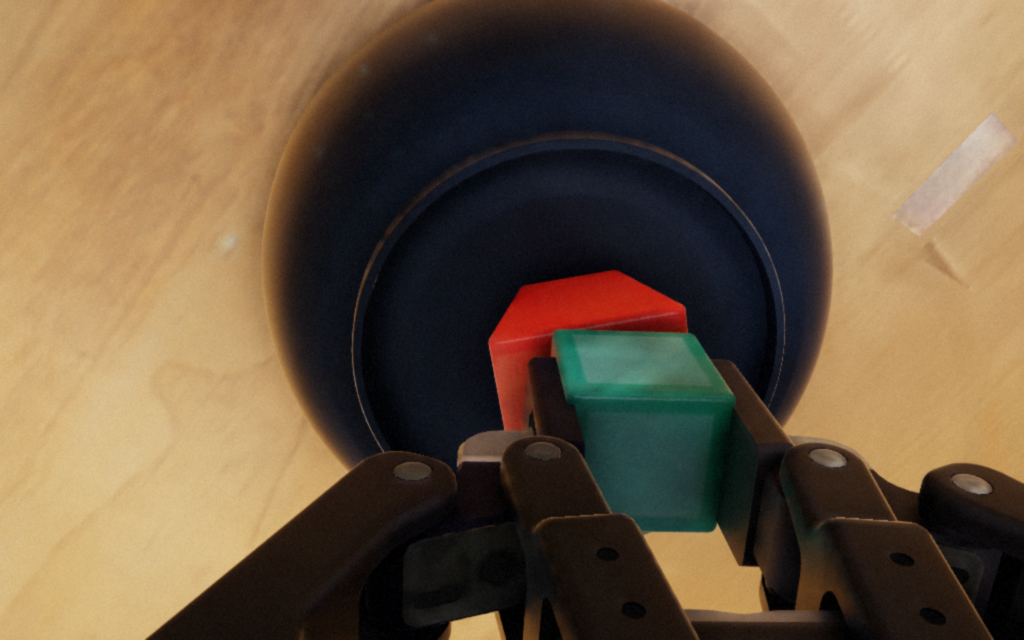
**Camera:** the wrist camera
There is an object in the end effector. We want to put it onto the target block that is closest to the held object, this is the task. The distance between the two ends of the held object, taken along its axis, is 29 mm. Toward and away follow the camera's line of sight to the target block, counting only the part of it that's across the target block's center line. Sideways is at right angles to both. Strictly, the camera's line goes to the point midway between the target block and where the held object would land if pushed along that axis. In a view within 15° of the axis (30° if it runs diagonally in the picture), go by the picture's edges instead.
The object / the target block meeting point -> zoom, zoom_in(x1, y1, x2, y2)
zoom_in(340, 90, 820, 570)
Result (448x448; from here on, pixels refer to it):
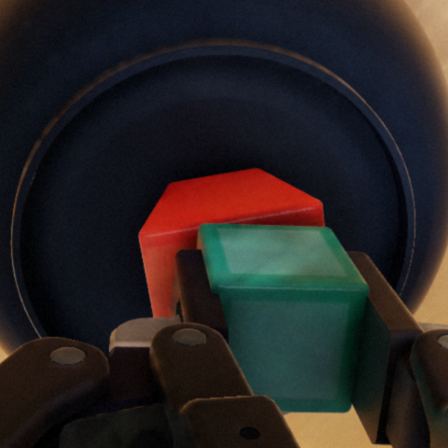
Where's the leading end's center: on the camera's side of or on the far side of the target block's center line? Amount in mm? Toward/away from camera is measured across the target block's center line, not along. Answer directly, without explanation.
3.1 mm to the camera's side
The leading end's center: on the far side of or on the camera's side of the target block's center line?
Camera's side
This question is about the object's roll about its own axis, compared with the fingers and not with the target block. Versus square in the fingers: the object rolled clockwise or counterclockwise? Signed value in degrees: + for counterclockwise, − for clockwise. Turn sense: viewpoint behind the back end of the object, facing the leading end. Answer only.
1
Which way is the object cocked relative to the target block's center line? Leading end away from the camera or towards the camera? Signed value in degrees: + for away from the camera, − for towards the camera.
1
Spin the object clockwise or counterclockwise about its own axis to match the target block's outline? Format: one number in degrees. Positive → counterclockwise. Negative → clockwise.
12
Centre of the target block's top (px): [241, 297]
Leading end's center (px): [259, 282]
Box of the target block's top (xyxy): [137, 201, 338, 385]
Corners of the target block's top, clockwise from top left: [137, 233], [323, 201], [338, 356], [166, 385]
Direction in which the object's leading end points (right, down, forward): [-0.05, -0.35, 0.93]
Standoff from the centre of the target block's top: 2.1 mm
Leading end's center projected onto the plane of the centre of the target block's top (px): [257, 278]
